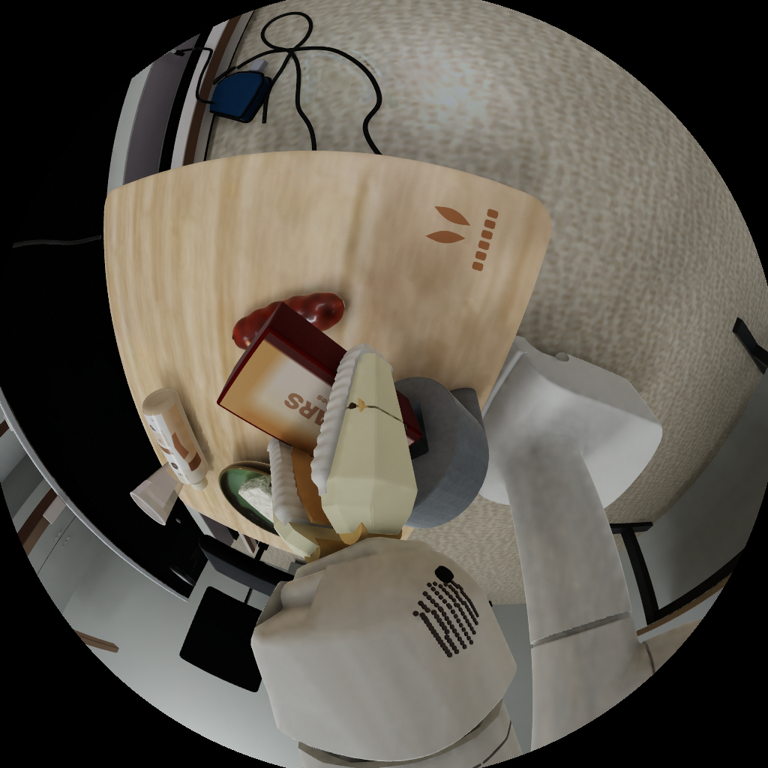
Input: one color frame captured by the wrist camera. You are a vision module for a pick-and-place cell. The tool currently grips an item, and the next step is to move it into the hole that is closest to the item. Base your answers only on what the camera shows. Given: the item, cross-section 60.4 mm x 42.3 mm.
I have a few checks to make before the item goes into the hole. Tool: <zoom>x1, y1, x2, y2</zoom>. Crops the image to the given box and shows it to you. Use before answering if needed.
<zoom>200, 290, 490, 580</zoom>
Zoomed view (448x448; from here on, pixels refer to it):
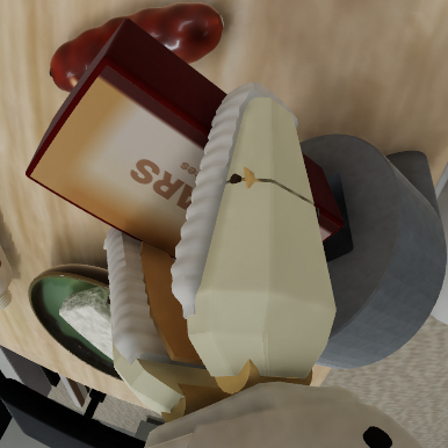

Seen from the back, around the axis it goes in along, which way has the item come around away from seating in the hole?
Counterclockwise

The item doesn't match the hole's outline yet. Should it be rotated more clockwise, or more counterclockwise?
It should be rotated more clockwise.

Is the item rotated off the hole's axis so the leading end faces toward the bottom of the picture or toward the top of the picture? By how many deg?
0 degrees

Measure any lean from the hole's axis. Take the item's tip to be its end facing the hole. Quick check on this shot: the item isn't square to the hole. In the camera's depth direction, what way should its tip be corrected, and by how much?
Away from the camera, 5°

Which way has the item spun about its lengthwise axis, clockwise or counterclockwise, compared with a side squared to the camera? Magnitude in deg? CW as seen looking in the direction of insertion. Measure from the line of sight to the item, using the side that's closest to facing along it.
Clockwise, 31 degrees

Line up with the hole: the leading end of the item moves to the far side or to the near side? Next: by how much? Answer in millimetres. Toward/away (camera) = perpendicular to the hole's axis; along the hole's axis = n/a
0 mm

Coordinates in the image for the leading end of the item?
(288, 232)

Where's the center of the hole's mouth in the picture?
(293, 235)

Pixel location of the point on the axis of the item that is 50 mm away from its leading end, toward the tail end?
(208, 183)

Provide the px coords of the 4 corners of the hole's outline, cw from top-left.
(246, 222), (339, 171), (354, 250), (247, 295)

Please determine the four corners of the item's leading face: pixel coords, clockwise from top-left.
(242, 236), (323, 167), (347, 226), (251, 297)

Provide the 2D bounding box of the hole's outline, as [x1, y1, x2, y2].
[246, 171, 354, 295]

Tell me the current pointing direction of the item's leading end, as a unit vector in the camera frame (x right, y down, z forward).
[0.69, 0.53, 0.50]

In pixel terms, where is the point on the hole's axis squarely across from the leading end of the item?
(288, 232)

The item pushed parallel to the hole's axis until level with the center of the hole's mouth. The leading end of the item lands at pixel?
(292, 234)
